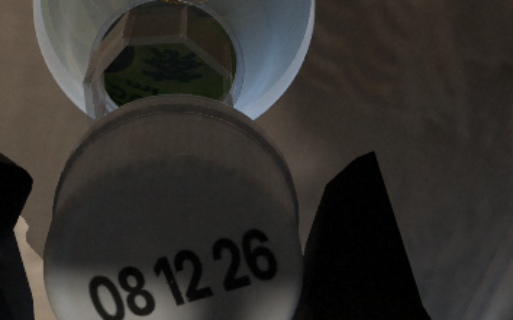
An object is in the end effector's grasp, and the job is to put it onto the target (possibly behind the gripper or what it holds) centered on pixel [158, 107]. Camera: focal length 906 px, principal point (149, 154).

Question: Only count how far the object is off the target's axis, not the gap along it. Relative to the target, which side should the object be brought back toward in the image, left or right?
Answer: Left
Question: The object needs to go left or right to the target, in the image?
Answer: Left
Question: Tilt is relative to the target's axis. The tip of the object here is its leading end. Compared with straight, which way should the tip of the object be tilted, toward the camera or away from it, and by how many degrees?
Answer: Toward the camera, 3°
